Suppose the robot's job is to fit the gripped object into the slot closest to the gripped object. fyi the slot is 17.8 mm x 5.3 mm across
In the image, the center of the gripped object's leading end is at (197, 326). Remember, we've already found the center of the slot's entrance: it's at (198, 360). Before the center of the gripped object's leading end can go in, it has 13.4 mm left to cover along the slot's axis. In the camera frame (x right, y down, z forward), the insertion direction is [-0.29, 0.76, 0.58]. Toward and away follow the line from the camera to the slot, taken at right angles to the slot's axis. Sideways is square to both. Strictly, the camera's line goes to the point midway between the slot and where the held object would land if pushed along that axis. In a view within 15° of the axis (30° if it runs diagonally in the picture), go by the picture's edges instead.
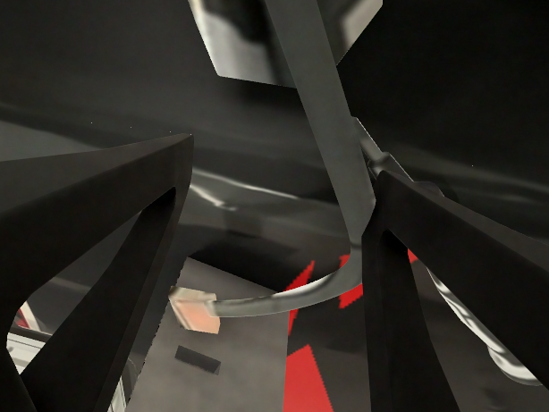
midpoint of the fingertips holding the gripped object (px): (279, 175)
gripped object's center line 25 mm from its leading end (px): (198, 284)
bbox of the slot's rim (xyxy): [174, 344, 221, 375]
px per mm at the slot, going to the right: 2.7
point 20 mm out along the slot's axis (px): (212, 334)
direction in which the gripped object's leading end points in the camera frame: [-0.06, 0.82, 0.57]
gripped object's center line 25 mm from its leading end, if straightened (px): (216, 289)
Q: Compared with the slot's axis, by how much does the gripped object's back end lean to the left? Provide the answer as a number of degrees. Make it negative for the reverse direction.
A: 13.3
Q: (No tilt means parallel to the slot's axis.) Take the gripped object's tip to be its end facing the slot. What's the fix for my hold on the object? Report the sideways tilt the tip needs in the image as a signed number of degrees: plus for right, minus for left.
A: -13.3°
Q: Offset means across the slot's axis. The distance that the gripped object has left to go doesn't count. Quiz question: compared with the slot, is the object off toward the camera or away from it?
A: Away from it
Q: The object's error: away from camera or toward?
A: Away from the camera.
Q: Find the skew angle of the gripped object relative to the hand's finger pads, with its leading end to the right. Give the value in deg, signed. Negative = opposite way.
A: 2.4
